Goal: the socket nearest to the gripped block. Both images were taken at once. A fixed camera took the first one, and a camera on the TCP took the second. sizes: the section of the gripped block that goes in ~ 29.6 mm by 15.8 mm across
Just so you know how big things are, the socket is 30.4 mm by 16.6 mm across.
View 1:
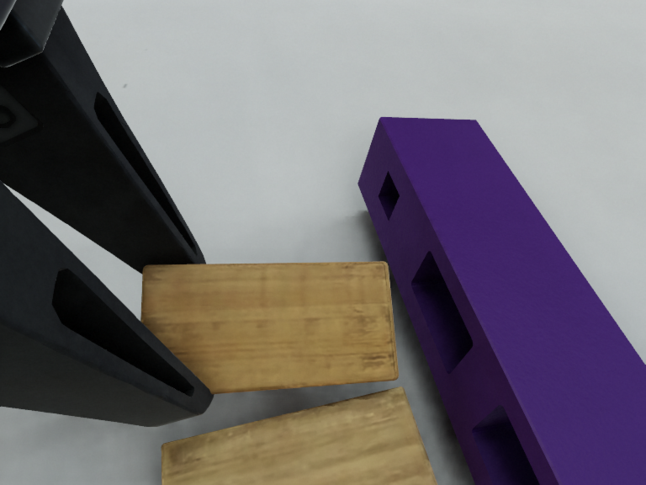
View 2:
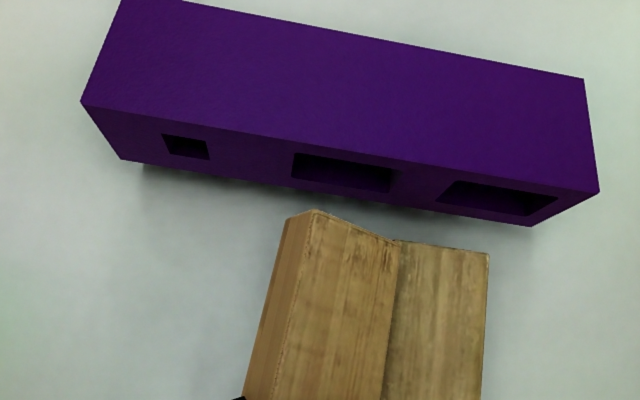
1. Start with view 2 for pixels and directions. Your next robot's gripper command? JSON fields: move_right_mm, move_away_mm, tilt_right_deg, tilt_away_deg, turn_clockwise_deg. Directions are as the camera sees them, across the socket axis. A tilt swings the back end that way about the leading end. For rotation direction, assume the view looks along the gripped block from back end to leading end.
{"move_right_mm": -1.6, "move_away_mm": -0.4, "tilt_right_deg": 5, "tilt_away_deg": -1, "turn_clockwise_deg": -25}
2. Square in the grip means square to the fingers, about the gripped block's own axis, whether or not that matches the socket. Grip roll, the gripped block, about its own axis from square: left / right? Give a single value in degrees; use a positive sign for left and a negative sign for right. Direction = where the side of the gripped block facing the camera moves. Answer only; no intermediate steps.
-25
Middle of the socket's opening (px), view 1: [438, 310]
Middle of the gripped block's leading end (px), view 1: [384, 322]
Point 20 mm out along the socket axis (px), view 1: [371, 317]
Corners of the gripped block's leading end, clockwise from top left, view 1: [370, 272], [389, 260], [401, 381], [379, 380]
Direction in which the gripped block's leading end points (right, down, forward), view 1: [0.97, 0.00, 0.22]
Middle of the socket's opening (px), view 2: [344, 174]
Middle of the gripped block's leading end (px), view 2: [344, 230]
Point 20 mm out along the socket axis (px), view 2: [337, 241]
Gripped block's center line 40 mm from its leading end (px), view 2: [313, 387]
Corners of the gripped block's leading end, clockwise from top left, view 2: [284, 217], [314, 206], [404, 243], [368, 249]
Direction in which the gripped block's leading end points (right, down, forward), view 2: [0.20, -0.91, 0.35]
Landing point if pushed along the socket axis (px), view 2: [350, 175]
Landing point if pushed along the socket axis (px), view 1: [440, 316]
